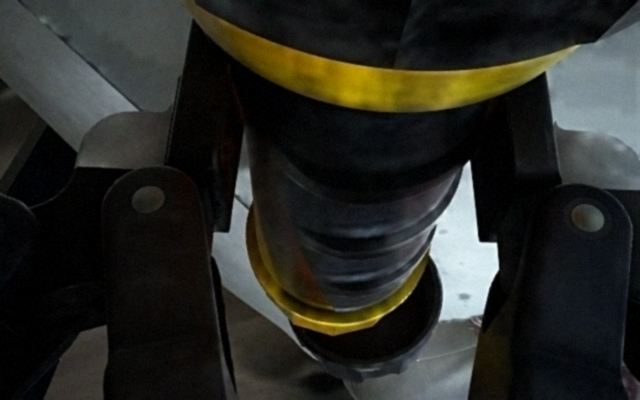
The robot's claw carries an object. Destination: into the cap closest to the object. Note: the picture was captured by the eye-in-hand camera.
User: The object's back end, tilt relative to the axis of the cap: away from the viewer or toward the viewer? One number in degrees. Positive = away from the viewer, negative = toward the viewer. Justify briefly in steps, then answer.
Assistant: Leading end at (334, 260)
50 mm back along its center line: (343, 197)
If it were straight, that would be at (324, 166)
The difference has a component of 30.4 px toward the viewer
At about 3.44 px/mm, that's 30.4 / 3.44 = 8.8 mm
Its back end leans asin(8.8 / 50) = 10° that way, so its leading end points away from the viewer
Answer: -10
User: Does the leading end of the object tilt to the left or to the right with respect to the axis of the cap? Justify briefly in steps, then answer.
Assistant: Leading end at (334, 260)
50 mm back along its center line: (343, 197)
If it were straight, that would be at (324, 166)
The difference has a component of 17.8 px to the right
At about 4.14 px/mm, that's 17.8 / 4.14 = 4.3 mm
Its back end leans asin(4.3 / 50) = 5° that way, so its leading end points to the left
Answer: Left
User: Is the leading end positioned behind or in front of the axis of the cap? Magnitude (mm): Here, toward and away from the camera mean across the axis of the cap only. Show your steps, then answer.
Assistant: Leading end at (334, 260), cap at (362, 289)
Gap along the axis ≈ 20.3 mm
Pushed straight in, it lands at (337, 288)
Its miss has a component of 2.9 px away from the viewer
Scale that way ≈ 2.78 px/mm
Offset = 2.9 / 2.78 = 1.0 mm
Answer: 1.0 mm behind
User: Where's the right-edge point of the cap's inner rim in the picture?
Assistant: (435, 284)
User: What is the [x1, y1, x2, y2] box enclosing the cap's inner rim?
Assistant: [291, 227, 434, 358]
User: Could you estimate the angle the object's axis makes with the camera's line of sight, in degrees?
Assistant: 18
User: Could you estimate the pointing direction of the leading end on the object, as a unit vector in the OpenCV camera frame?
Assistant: [-0.03, 0.38, 0.92]
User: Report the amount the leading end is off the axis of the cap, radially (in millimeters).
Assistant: 8.5
